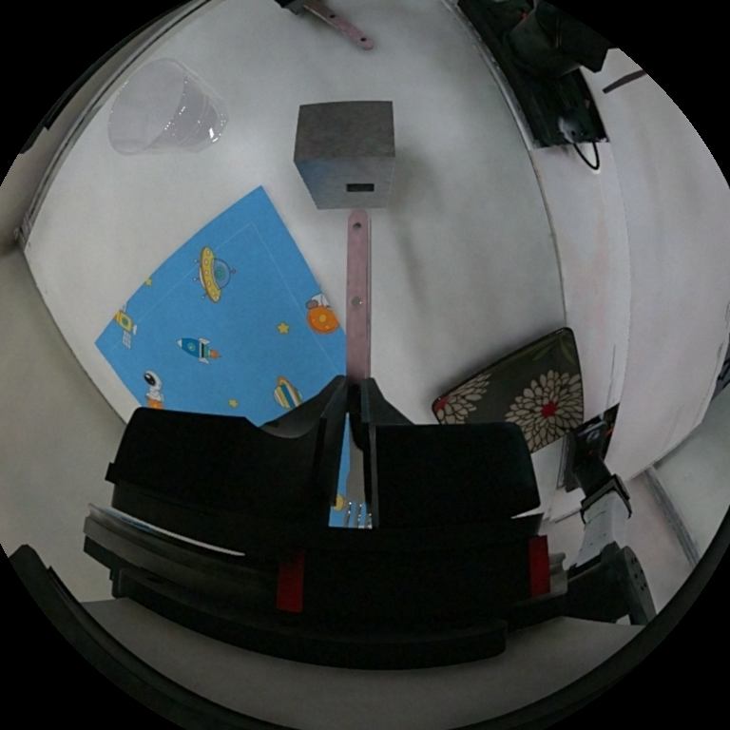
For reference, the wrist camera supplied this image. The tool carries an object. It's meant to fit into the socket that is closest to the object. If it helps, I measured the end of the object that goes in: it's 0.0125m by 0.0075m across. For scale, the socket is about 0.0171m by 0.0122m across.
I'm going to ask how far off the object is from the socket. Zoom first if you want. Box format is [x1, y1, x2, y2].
[260, 160, 400, 300]
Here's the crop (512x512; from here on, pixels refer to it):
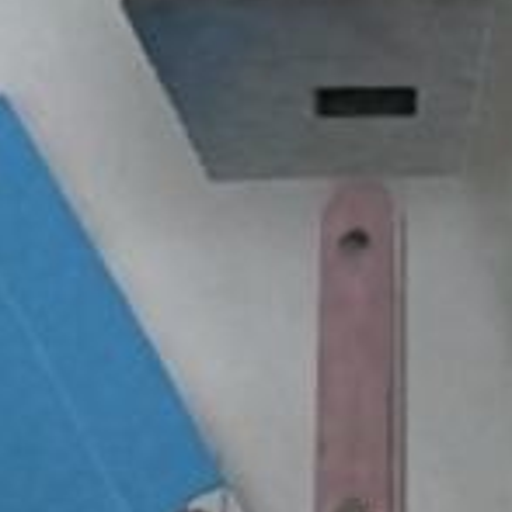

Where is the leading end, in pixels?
[364, 194]

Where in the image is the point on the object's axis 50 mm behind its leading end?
[362, 473]

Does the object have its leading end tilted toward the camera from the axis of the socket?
no

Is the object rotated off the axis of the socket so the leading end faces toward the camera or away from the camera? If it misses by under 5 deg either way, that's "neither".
away

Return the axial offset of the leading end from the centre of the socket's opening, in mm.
16 mm

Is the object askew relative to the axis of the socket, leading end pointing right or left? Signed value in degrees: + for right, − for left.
0

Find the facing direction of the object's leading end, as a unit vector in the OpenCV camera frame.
[0.00, -1.00, 0.04]

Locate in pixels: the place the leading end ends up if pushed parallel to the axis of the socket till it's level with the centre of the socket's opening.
[364, 110]

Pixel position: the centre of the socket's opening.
[364, 102]

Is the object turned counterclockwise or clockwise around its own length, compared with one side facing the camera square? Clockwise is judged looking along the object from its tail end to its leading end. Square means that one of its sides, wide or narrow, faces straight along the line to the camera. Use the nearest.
counterclockwise

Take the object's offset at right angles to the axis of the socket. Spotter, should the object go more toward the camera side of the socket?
Yes

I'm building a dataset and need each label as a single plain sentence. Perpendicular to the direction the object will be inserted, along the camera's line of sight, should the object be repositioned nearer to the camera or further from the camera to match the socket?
It should be repositioned nearer to the camera.

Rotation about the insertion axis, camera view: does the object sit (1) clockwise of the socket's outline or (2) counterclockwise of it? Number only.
2

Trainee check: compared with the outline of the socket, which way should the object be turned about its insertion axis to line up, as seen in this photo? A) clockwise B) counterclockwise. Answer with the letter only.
A
